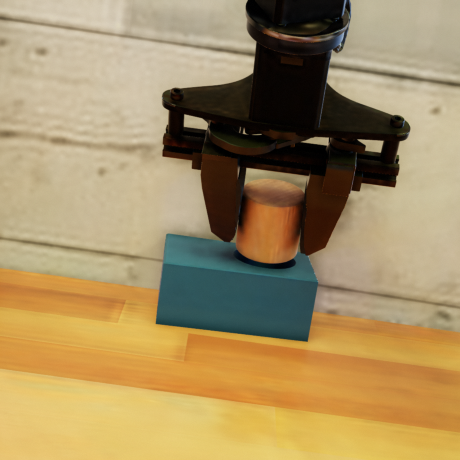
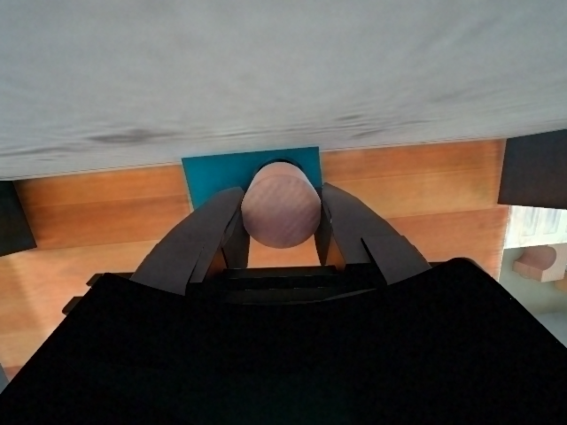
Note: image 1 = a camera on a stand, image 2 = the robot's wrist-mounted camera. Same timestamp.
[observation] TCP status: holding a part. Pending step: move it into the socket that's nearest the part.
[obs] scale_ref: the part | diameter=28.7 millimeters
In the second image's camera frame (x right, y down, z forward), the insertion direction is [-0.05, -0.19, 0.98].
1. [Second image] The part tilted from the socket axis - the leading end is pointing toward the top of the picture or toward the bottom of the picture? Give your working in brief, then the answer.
Leading end at (280, 191)
20 mm back along its center line: (281, 206)
If it were straight, that would be at (282, 195)
The difference has a component of 10.4 px toward the bottom of the picture
At about 2.53 px/mm, that's 10.4 / 2.53 = 4.1 mm
Its rear end leans asin(4.1 / 20) = 12° that way, so its leading end points toward the top of the picture
=> Up
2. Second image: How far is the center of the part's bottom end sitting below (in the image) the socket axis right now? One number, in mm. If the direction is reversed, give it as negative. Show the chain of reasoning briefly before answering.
Leading end at (280, 191), socket at (279, 185)
Gap along the axis ≈ 5.6 mm
Pushed straight in, it lands at (280, 190)
Its miss has a component of 5.6 px toward the bottom of the picture
Scale that way ≈ 1.92 px/mm
Offset = 5.6 / 1.92 = 2.9 mm
=> 2.9
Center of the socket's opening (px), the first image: (264, 258)
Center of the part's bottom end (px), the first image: (266, 248)
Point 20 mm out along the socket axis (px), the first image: (271, 217)
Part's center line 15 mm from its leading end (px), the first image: (270, 219)
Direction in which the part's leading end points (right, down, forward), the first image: [-0.10, 0.88, 0.47]
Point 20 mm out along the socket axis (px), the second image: (281, 187)
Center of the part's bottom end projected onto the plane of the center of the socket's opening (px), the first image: (264, 259)
